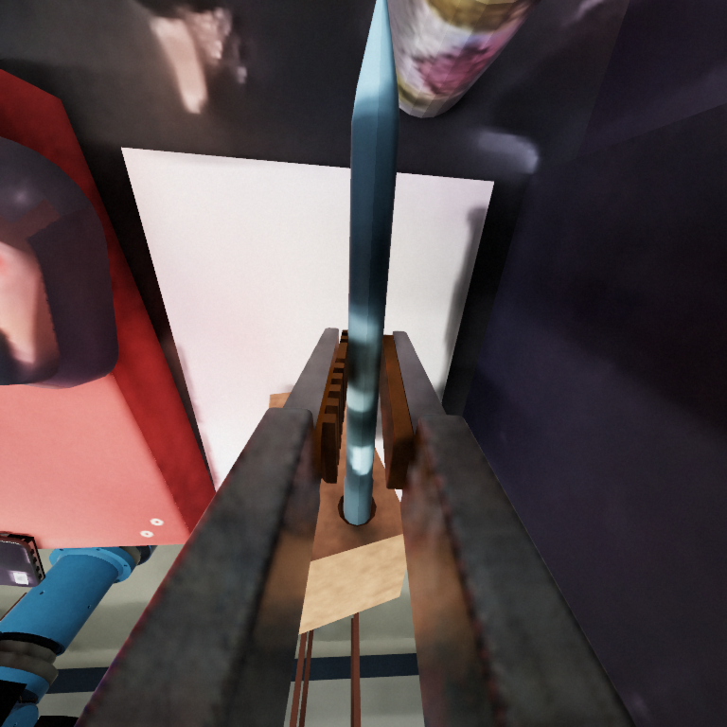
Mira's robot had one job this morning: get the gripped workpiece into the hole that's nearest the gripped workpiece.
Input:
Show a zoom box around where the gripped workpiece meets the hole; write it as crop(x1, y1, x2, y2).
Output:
crop(270, 440, 430, 600)
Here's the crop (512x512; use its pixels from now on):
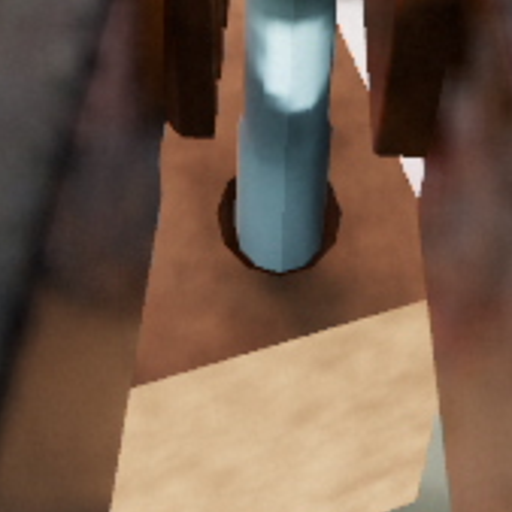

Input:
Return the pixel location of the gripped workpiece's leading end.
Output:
(279, 234)

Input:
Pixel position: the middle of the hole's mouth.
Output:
(279, 212)

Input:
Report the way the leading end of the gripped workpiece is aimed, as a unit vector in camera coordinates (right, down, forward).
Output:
[-0.04, 0.91, 0.42]

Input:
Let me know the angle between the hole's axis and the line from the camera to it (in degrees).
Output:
34.4°

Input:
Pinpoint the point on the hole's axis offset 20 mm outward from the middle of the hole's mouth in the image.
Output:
(285, 105)

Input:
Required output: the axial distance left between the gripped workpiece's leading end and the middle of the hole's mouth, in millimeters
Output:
2 mm

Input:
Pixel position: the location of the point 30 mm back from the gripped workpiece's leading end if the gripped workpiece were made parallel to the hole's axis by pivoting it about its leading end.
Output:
(289, 61)

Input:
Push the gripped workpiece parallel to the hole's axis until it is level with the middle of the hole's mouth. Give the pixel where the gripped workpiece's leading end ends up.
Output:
(278, 243)

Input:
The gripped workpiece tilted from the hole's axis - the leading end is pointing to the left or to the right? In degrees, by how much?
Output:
right, 0.4°

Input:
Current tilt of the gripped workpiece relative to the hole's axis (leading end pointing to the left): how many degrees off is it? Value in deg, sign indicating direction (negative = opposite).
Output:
-0.4

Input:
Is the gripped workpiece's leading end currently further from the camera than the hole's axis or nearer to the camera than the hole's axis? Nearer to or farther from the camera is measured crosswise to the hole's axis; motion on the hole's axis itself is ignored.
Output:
nearer

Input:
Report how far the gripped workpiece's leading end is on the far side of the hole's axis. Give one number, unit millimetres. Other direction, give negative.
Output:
-4
